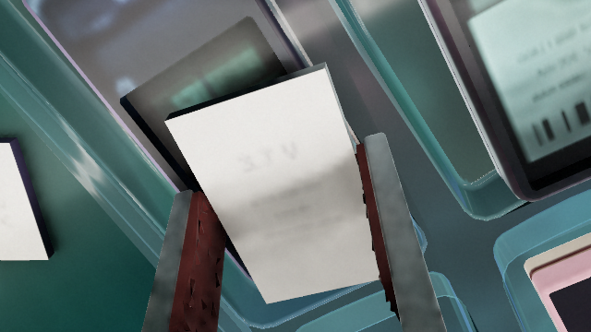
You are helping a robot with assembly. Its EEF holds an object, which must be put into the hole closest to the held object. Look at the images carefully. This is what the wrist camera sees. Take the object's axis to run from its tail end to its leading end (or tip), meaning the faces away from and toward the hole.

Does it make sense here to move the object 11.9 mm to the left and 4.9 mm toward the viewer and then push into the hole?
No. Swing the object's tail end 5 degrees toward the viewer, pivoting on its leading end. Twist it 12 degrees anticlockwise, as seen from its tail end. Then make that move, and guide it straight in.

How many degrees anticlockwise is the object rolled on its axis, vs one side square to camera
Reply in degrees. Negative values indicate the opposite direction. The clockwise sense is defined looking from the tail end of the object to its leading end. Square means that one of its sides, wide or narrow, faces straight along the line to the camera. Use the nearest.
26
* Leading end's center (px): x=292, y=195
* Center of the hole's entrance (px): x=254, y=162
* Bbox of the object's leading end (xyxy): [169, 61, 395, 293]
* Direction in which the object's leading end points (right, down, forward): [0.06, -0.52, 0.85]
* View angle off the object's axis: 35 degrees
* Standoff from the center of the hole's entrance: 6.4 mm
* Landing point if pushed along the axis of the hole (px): x=293, y=184
